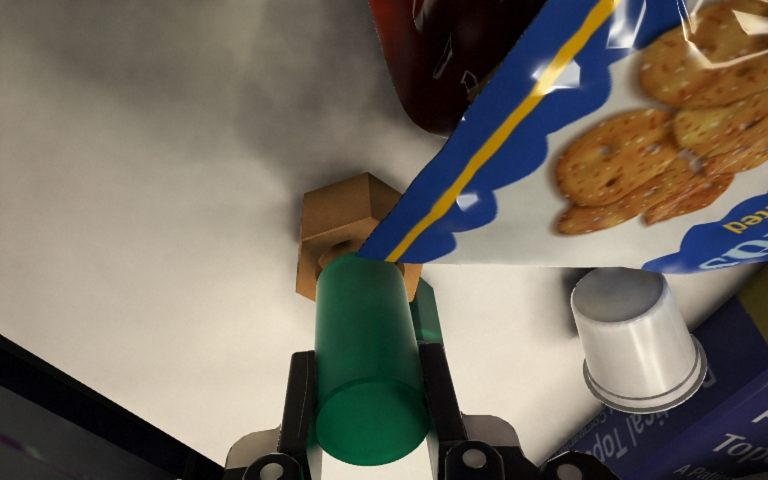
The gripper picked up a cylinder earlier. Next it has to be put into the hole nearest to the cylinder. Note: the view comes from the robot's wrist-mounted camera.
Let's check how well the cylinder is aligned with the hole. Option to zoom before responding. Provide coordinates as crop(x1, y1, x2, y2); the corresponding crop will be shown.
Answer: crop(150, 50, 580, 480)
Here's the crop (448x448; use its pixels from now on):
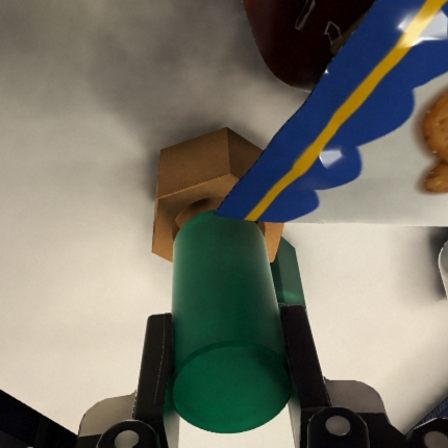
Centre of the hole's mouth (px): (218, 232)
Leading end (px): (219, 248)
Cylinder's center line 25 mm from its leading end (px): (222, 295)
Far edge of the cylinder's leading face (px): (221, 286)
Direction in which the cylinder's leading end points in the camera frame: [-0.07, -0.46, 0.88]
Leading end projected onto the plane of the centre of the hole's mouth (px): (218, 224)

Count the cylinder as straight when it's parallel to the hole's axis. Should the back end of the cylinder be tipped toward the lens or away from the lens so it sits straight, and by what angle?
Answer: Away from the lens, 13°

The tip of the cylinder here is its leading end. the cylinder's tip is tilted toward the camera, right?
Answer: no

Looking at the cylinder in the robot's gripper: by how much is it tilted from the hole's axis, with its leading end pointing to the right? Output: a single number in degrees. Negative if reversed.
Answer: -1

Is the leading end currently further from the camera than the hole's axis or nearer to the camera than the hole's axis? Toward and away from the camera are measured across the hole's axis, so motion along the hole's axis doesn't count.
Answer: Nearer

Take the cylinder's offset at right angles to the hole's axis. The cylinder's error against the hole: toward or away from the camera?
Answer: Toward
